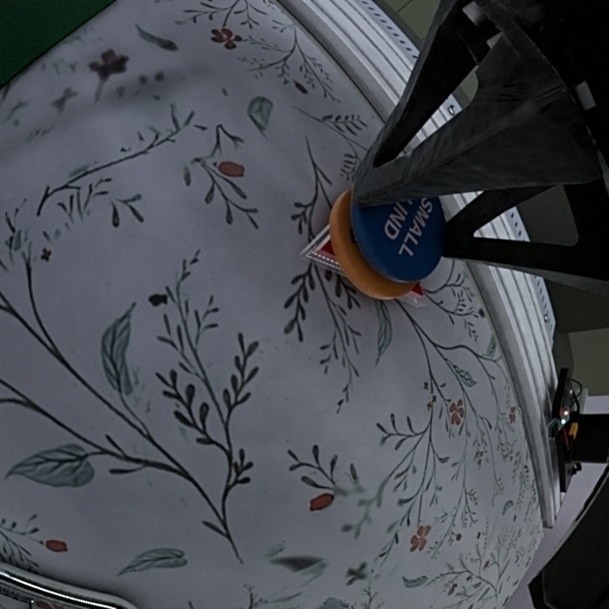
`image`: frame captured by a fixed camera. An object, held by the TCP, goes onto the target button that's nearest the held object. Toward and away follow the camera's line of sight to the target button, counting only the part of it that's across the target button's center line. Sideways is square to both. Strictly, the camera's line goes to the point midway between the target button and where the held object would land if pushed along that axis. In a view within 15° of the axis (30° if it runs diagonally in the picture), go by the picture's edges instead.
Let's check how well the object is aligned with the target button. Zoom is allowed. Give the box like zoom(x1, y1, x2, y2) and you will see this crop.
zoom(270, 60, 530, 320)
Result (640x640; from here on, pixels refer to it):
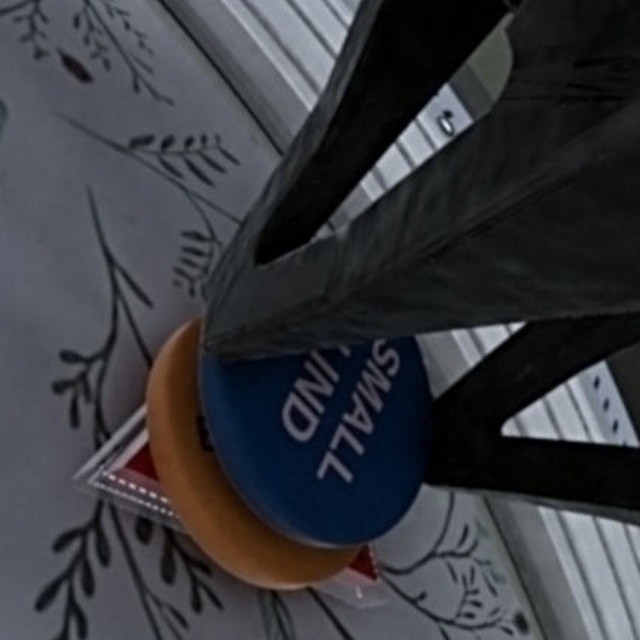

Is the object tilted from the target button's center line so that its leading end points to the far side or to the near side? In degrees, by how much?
Far side, 7°

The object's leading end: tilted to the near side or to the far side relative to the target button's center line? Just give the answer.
Far side

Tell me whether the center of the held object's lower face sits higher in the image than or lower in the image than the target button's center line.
Higher

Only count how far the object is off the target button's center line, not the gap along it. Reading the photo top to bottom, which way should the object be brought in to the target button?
Toward the bottom

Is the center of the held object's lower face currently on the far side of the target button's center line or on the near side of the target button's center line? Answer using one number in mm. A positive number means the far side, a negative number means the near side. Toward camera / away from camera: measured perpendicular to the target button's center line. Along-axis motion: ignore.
+3.5

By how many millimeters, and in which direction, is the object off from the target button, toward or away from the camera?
3.5 mm away from the camera

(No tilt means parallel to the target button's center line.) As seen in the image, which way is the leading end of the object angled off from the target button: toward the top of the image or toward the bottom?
top
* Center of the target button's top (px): (285, 437)
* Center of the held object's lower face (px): (317, 395)
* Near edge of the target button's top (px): (185, 485)
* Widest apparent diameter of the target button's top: 294 px
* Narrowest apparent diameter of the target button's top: 191 px
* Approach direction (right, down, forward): [-0.50, 0.14, 0.85]
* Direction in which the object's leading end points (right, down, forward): [-0.47, -0.05, 0.88]
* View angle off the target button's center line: 50°
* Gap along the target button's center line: 7.2 mm
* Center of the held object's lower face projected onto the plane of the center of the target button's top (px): (287, 410)
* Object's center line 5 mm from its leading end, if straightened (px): (340, 385)
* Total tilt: 11°
